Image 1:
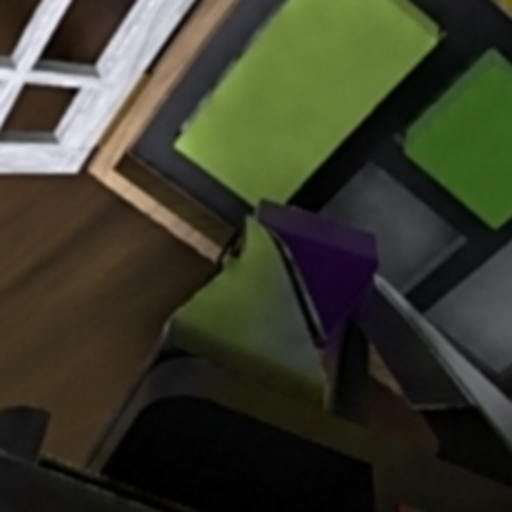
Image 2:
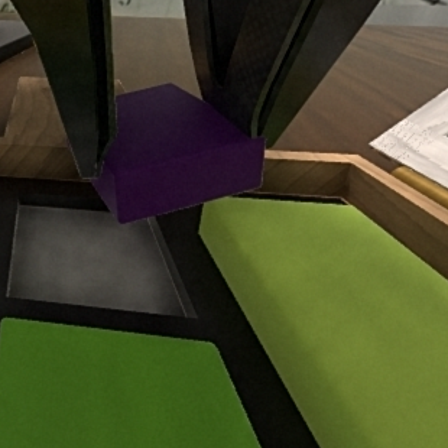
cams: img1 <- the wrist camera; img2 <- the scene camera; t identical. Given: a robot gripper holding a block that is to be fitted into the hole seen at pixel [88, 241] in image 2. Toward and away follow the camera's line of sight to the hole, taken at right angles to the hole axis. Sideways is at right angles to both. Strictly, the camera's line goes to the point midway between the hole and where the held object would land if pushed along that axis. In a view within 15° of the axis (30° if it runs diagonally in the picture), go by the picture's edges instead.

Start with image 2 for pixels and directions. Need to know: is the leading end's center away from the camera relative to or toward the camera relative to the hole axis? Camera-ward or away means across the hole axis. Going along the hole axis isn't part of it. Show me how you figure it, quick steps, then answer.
Image 2: leading end at (150, 165), hole at (88, 241)
Image 1: leading end at (297, 262), hole at (377, 240)
Let g be the gap along the axis, d the offset away from image 2's camera, and s the offset to the right in image 2
s ≈ 10.3 mm
In image 2 it looks 17.0 mm out along the axis: 0.77 g + 0.64 d - 0.05 s = 17.0
In image 1 it looks -16.7 mm across the axis (right is positive): -0.71 d - 0.71 s = -16.7
Solving: g = 11.8 mm, d = 13.2 mm
Final answer: away

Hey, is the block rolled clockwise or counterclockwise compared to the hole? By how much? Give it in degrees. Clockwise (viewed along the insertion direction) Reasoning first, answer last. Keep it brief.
Across its leading end, its midline runs from (89, 181) to (210, 150)
Matched to the hole, that would run from (84, 170) to (221, 160)
So it's rolled about 16° counterclockwise
Final answer: 16 deg counterclockwise

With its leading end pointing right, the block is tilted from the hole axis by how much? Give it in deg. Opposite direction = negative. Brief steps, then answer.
Leading end at (150, 165)
10 mm back along its center line: (149, 124)
If it were straight, that would be at (155, 121)
The difference has a component of 7.0 px left
At about 5.42 px/mm, that's 7.0 / 5.42 = 1.3 mm
Its rear end leans asin(1.3 / 10) = 7° that way, so its leading end points right
Final answer: +7

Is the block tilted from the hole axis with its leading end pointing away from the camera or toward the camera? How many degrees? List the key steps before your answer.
If it were straight, the block would be seen about 62° from end-on
It's seen about 54° from end-on
Its rear end leans 62 - 54 = 8° toward the camera, so its leading end points away from the camera
Final answer: 8 deg away
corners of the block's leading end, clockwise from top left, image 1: (260, 195), (377, 233), (331, 322), (221, 290)
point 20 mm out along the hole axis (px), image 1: (368, 290)
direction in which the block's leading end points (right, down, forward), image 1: [-0.02, -0.64, 0.77]
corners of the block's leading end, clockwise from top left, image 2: (66, 148), (171, 121), (263, 189), (120, 227)
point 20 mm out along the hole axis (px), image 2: (95, 150)
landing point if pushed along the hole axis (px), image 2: (144, 212)
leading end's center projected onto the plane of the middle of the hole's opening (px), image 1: (306, 235)
